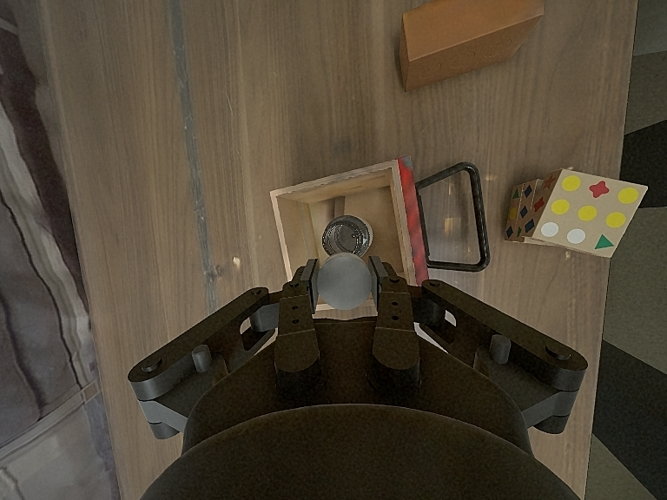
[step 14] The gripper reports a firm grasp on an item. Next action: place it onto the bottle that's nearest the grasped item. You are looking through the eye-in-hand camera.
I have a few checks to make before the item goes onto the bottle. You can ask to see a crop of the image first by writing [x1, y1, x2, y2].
[280, 170, 430, 320]
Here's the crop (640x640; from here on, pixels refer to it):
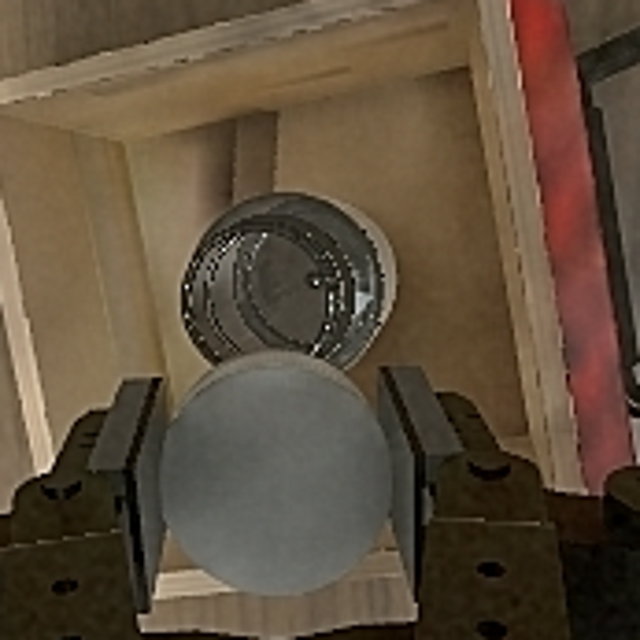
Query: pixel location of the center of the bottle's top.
[255, 302]
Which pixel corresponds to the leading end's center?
[273, 454]
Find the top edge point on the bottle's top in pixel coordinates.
[256, 220]
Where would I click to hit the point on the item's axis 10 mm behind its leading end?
[274, 469]
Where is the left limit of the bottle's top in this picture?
[178, 300]
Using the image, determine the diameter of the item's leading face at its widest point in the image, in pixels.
214
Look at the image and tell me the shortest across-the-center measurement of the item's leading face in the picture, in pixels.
207
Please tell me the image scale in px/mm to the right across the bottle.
4.8
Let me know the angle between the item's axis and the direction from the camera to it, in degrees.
14
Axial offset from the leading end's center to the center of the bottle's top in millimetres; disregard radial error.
Unclear from nearly end-on: roughly 24 to 44 mm. A side view would settle it.
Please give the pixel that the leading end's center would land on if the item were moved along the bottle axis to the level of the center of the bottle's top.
[302, 418]
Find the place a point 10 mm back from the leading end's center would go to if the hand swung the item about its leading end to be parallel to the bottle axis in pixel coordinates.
[262, 468]
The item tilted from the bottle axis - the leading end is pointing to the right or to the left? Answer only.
Left
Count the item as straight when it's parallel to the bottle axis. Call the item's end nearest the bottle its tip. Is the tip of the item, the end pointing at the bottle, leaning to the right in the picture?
No
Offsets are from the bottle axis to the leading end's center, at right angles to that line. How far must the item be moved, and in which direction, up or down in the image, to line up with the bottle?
23.4 mm up
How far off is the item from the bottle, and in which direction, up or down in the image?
23.4 mm down
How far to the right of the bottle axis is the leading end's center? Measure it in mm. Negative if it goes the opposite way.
9.9
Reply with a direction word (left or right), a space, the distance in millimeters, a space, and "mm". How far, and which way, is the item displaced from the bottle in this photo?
right 9.9 mm
